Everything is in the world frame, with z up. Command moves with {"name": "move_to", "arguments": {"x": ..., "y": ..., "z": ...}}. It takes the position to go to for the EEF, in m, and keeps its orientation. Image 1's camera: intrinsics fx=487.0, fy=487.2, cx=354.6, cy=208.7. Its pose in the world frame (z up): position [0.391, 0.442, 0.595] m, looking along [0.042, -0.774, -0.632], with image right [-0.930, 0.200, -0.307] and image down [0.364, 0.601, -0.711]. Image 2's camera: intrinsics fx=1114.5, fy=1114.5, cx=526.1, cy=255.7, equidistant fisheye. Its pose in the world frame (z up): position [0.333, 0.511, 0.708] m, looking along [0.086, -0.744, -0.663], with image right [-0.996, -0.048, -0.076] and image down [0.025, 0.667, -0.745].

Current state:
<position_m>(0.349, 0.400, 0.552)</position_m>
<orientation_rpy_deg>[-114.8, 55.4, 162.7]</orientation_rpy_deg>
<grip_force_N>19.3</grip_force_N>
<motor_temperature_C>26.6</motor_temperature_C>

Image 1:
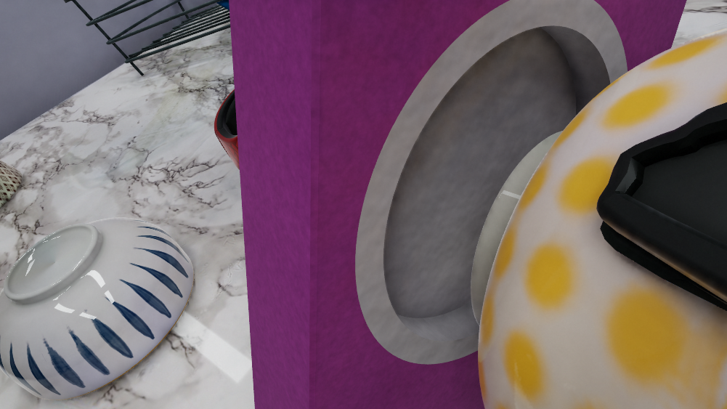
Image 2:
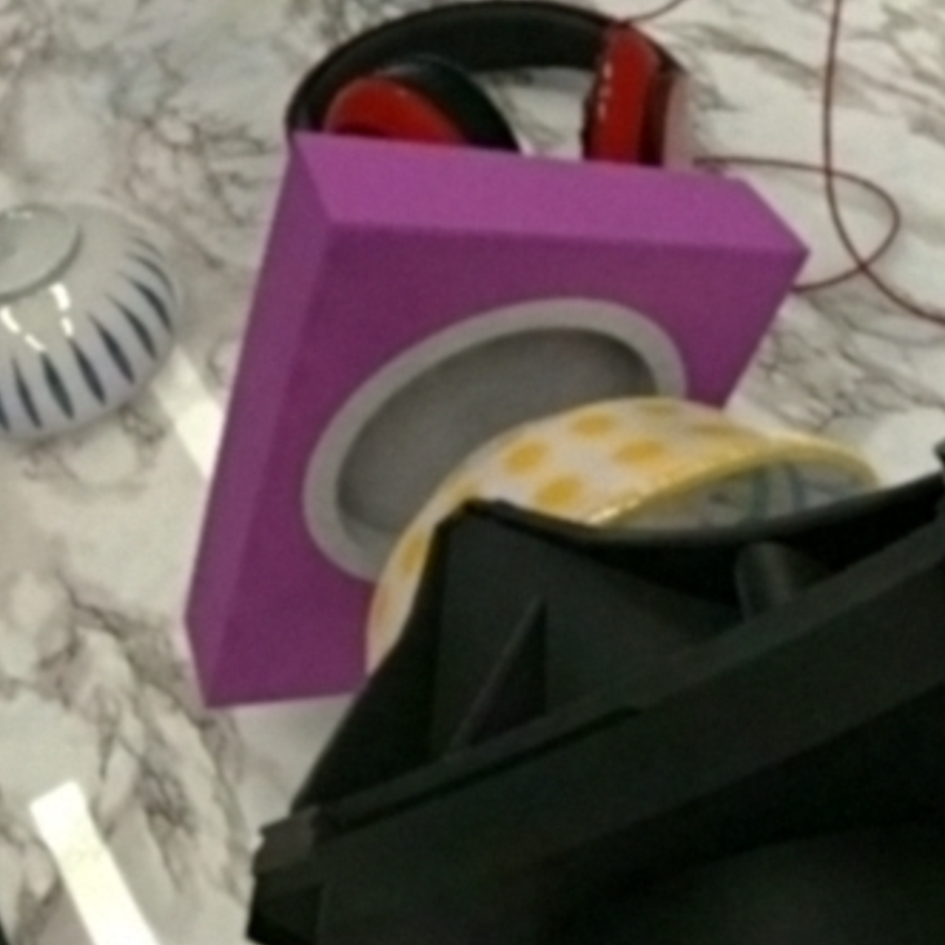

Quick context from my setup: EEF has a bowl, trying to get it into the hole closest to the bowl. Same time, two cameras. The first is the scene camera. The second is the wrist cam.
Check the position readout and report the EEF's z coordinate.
0.552
